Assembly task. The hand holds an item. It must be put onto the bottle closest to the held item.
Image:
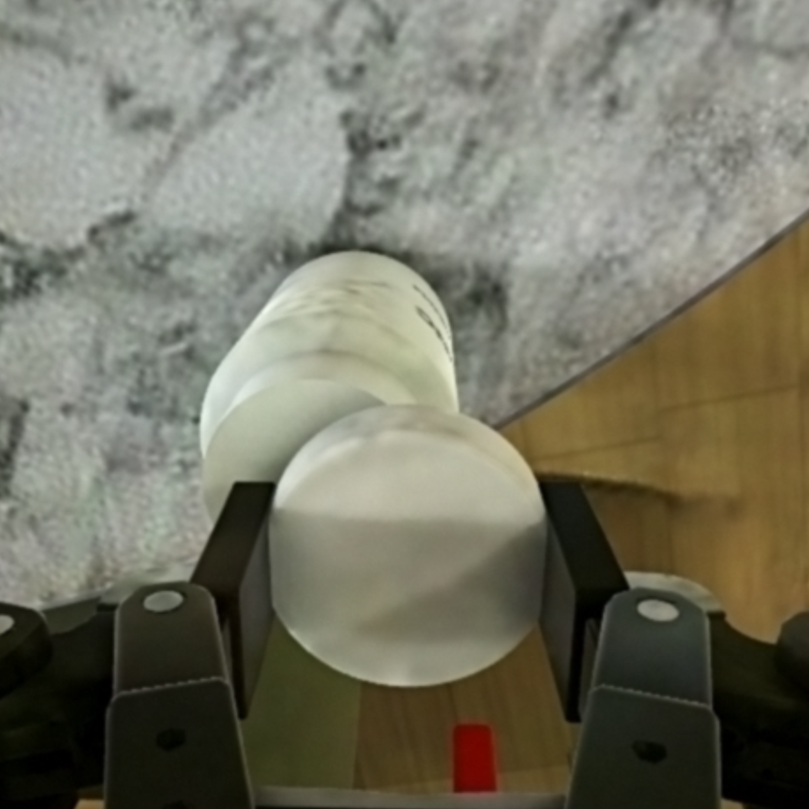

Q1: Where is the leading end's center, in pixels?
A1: (407, 532)
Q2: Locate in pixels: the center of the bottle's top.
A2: (316, 490)
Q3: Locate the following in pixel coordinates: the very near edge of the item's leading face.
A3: (430, 403)
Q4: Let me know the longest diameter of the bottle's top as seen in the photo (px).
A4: 232 px
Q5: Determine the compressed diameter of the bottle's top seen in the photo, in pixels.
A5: 207 px
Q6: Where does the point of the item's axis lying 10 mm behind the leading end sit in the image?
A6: (406, 561)
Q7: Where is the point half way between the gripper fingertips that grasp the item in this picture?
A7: (406, 530)
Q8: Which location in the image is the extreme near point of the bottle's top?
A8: (330, 379)
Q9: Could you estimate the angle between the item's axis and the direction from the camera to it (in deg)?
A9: 27.7 degrees
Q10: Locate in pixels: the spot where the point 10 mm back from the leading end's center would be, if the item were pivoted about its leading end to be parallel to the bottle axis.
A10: (405, 561)
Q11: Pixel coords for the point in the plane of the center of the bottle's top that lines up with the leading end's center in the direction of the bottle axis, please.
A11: (407, 520)
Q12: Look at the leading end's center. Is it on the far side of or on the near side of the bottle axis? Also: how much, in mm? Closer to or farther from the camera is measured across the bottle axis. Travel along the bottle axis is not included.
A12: Far side, 3.0 mm
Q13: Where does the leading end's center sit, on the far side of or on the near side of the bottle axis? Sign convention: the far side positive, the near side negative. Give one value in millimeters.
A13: +3.0
